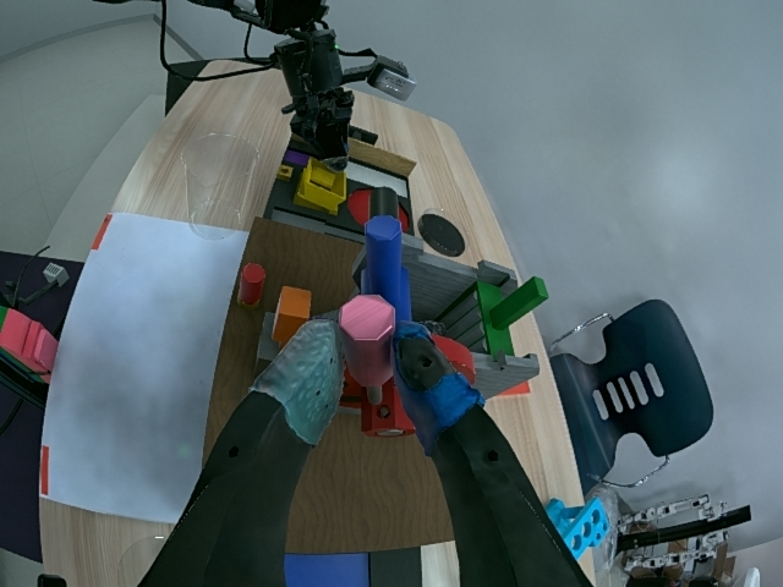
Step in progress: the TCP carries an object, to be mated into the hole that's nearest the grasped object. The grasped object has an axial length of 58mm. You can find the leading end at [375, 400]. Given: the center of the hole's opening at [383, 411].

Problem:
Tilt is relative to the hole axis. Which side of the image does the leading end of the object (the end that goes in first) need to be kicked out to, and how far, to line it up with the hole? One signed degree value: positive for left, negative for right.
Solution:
-12°

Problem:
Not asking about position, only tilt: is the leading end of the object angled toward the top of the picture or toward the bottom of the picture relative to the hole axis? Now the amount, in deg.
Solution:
Down, 2 degrees

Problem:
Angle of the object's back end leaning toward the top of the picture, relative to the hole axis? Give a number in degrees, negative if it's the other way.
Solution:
2

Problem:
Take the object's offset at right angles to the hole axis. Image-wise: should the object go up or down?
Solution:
Down

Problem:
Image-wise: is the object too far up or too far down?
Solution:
Too far up
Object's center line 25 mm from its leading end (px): [372, 374]
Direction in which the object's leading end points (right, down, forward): [-0.01, 0.59, 0.81]
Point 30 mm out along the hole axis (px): [362, 390]
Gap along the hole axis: 12.2 mm
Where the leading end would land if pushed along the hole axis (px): [382, 407]
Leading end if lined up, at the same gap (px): [375, 404]
